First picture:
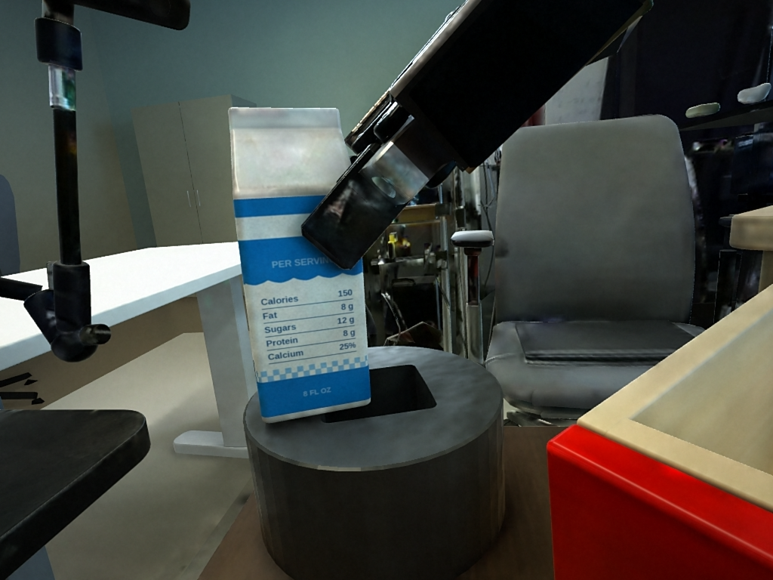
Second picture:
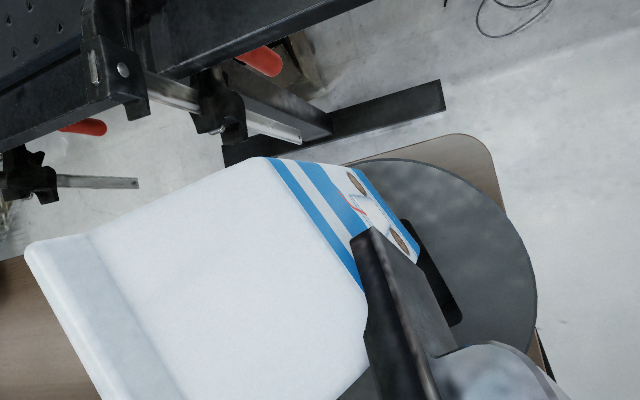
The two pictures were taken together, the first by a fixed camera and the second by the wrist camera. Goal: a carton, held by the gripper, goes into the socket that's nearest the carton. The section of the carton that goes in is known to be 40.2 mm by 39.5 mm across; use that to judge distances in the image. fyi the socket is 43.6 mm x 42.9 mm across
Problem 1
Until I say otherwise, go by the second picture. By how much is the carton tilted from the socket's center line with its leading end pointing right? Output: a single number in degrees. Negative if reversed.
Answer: -1

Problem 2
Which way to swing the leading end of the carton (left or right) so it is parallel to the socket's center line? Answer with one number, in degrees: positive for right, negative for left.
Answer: 1

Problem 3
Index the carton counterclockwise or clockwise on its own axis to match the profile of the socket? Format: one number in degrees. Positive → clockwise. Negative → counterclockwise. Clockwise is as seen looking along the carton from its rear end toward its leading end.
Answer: 8

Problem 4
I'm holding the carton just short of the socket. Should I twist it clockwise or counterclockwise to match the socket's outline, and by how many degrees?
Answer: Clockwise, 8 degrees.

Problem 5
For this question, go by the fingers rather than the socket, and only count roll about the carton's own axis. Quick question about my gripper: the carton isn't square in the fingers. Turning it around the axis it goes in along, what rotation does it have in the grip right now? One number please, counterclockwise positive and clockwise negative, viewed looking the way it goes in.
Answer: 4°

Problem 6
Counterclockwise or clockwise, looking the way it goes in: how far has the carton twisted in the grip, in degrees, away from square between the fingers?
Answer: counterclockwise, 4 degrees

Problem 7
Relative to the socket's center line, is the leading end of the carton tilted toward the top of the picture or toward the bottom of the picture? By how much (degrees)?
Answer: Up, 1°

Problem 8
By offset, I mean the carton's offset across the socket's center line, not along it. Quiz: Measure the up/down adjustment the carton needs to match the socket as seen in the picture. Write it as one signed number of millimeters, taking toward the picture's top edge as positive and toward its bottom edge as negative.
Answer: -20.5 mm
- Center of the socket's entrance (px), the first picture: (373, 389)
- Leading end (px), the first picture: (312, 392)
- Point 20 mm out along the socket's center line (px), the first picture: (369, 343)
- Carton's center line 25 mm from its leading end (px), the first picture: (306, 332)
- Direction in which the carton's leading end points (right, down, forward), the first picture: [0.05, 0.97, 0.22]
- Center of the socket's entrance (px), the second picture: (385, 290)
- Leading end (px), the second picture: (351, 237)
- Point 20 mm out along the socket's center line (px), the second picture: (374, 307)
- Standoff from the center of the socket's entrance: 2.8 mm
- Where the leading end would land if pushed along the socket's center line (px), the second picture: (353, 236)
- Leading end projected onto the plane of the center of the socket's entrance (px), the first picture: (313, 399)

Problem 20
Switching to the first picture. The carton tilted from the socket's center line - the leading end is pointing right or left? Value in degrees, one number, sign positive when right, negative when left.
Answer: -1
